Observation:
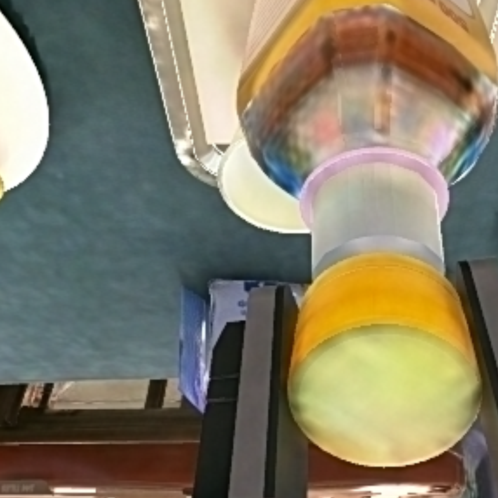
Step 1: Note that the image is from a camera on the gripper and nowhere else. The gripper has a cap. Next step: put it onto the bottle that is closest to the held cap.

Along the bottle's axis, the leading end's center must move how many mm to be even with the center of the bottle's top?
9.4 mm

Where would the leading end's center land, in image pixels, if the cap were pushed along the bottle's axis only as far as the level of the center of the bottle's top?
(377, 283)

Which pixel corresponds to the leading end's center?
(380, 323)

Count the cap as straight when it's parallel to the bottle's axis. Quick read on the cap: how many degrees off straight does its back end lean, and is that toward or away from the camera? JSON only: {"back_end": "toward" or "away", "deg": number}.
{"back_end": "toward", "deg": 23.2}

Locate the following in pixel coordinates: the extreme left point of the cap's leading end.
(299, 327)

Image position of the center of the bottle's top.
(378, 277)

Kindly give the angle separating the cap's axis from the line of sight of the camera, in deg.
37.0

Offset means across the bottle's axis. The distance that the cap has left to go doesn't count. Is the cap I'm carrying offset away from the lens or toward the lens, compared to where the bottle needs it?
It's offset away from the lens.

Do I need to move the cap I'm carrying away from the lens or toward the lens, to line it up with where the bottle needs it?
I need to move it toward the lens.

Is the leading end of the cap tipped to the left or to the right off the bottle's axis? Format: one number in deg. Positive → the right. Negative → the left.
+0.3

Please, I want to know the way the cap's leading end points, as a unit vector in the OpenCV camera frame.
[0.05, -0.43, 0.90]
